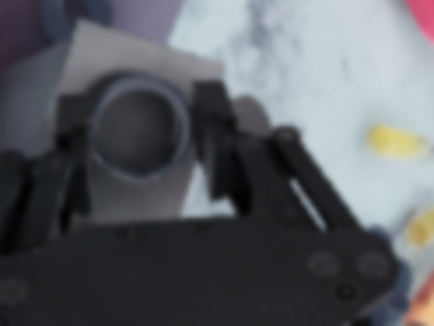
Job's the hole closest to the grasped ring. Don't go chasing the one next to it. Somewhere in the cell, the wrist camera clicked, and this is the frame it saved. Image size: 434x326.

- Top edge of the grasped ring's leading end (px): (139, 84)
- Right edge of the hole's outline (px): (178, 119)
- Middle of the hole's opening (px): (124, 119)
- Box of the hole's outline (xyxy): [71, 67, 178, 172]
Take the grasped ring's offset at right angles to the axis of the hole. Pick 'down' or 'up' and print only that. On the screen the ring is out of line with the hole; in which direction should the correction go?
up
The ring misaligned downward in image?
Yes
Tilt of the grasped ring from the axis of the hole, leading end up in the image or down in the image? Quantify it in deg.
0°
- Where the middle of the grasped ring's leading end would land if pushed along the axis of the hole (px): (140, 132)
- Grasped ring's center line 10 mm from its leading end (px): (141, 127)
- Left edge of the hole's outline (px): (70, 119)
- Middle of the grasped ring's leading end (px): (140, 132)
